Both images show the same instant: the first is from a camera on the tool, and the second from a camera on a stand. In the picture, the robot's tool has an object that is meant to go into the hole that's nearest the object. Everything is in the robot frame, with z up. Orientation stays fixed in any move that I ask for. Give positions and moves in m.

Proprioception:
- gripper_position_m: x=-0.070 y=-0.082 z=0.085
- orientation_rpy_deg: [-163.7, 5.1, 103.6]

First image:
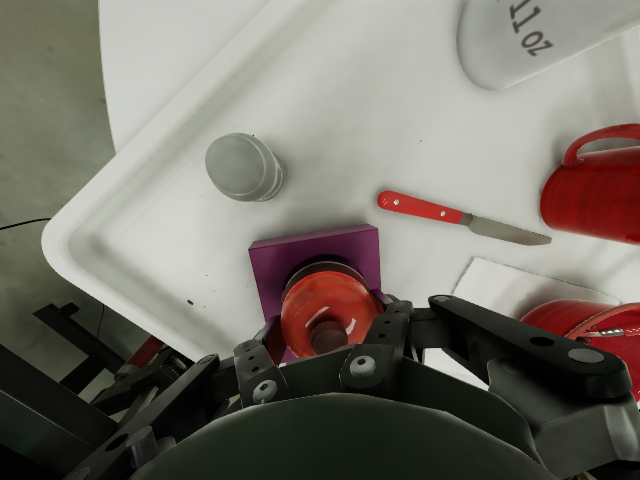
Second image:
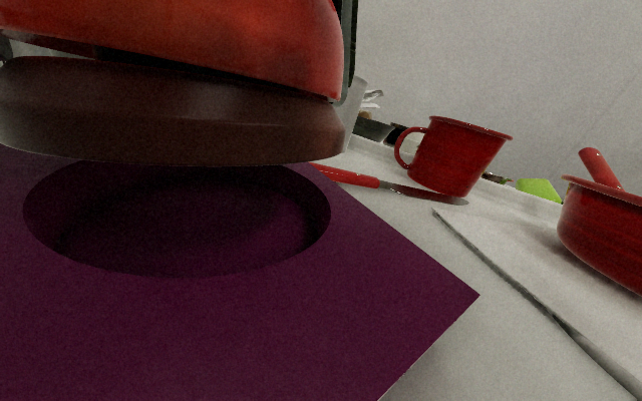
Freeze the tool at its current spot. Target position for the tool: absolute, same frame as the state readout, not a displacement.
x=-0.070 y=-0.082 z=0.085

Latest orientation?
[-163.7, 5.1, 103.6]

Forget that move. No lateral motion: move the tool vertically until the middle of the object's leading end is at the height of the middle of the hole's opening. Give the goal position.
x=-0.070 y=-0.082 z=0.069
